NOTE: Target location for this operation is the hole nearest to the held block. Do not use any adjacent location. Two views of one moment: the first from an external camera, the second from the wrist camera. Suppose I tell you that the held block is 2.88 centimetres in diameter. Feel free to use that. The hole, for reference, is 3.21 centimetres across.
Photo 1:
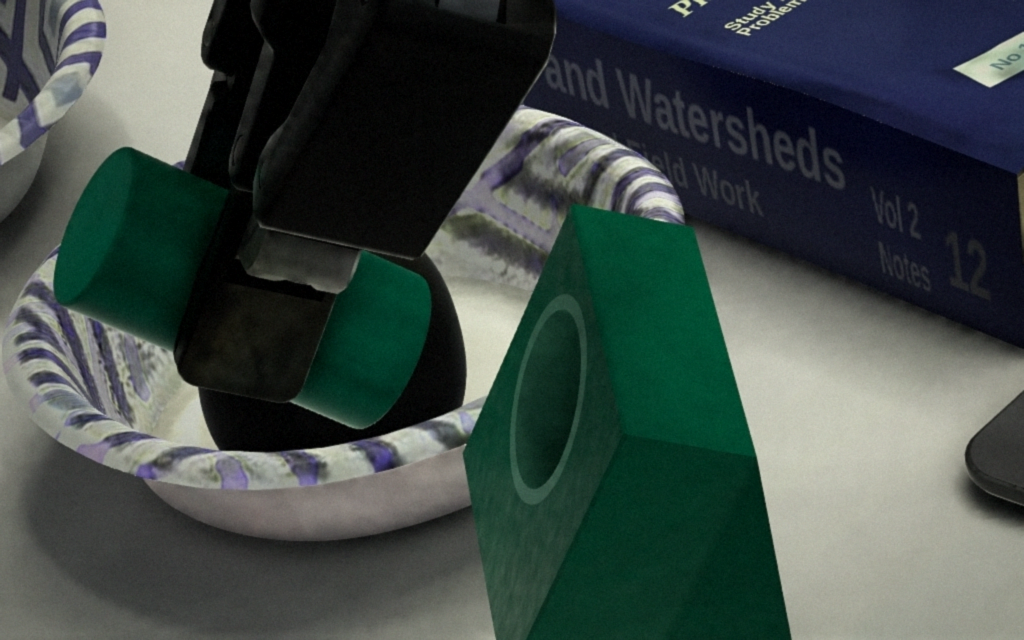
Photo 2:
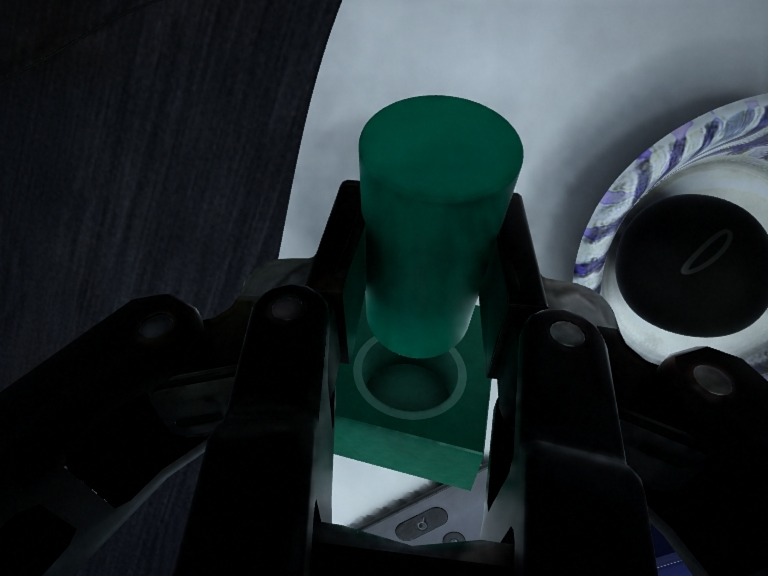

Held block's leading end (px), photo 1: [388, 352]
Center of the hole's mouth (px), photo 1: [547, 399]
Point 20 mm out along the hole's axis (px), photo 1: [440, 380]
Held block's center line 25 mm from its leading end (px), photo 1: [263, 298]
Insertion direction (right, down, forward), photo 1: [0.94, 0.17, 0.31]
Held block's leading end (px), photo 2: [417, 312]
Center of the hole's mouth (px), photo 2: [409, 369]
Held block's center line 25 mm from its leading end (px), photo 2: [425, 257]
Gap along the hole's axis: 31 mm
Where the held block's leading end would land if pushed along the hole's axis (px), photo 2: [410, 377]
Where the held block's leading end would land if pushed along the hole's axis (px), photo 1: [553, 381]
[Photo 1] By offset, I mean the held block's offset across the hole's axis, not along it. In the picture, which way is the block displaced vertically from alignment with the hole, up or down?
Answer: Up
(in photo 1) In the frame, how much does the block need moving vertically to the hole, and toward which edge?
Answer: 3 mm, toward the bottom edge
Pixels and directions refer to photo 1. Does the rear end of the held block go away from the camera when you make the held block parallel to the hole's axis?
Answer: Yes
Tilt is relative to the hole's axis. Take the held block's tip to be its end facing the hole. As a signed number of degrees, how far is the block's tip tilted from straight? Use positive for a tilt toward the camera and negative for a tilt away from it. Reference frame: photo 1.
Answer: -6.7°
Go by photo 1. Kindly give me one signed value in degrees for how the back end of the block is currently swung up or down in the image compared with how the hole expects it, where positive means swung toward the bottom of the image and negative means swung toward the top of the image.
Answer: -12.1°
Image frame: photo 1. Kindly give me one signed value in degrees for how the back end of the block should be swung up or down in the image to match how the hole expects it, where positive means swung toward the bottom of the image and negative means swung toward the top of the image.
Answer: +12.1°
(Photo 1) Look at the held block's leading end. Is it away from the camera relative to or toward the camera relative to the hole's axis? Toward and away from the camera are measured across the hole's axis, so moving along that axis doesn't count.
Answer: Toward
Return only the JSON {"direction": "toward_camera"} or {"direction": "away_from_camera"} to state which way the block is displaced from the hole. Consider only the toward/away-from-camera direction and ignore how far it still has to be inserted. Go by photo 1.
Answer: {"direction": "toward_camera"}
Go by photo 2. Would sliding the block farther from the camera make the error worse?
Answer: No
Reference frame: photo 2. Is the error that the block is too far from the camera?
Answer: No
